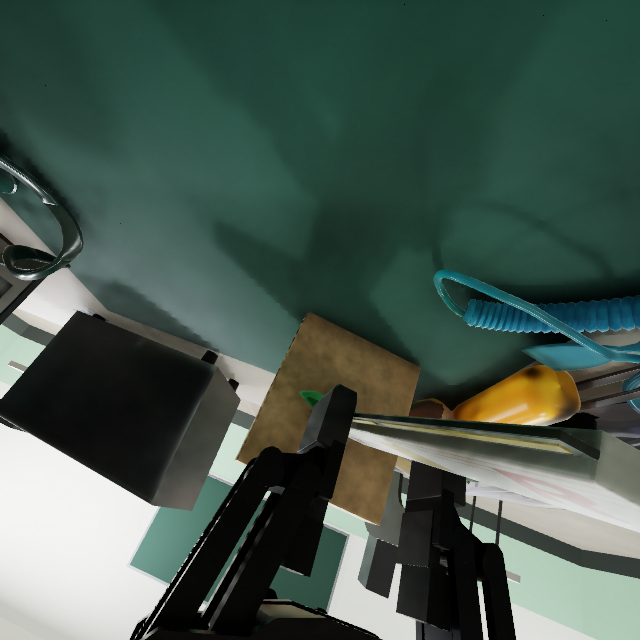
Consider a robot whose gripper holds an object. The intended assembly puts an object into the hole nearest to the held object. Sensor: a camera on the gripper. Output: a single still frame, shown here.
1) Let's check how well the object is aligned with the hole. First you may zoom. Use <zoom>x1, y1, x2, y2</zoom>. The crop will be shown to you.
<zoom>230, 280, 490, 540</zoom>
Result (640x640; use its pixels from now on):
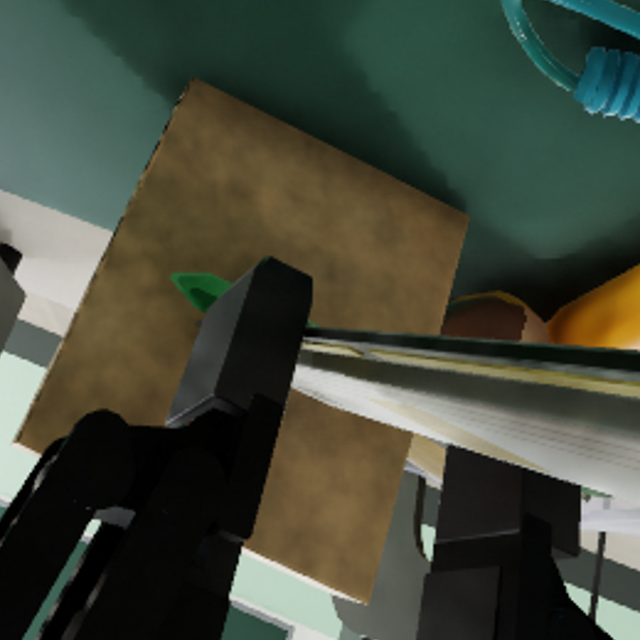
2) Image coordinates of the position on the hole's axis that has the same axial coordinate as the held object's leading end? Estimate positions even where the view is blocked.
(254, 311)
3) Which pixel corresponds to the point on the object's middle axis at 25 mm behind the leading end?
(311, 366)
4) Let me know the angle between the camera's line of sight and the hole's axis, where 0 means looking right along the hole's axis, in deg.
20
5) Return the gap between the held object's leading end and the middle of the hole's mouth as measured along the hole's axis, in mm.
2
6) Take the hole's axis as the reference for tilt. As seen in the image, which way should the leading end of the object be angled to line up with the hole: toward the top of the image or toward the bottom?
bottom
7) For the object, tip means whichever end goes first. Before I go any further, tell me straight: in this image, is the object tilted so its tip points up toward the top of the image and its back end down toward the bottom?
Yes
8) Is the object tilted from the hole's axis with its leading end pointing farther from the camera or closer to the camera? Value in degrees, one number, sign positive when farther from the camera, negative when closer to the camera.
+6
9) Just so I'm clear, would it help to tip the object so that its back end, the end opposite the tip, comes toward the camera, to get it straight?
No
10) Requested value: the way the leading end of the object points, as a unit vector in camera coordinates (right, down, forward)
[-0.23, 0.23, 0.94]
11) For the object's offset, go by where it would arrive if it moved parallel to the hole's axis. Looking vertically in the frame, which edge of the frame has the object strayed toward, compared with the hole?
The bottom edge
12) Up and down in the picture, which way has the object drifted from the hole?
Down
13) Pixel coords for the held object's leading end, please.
(267, 356)
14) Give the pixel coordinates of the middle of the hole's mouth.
(251, 313)
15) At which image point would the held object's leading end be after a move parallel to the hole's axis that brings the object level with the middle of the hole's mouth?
(263, 358)
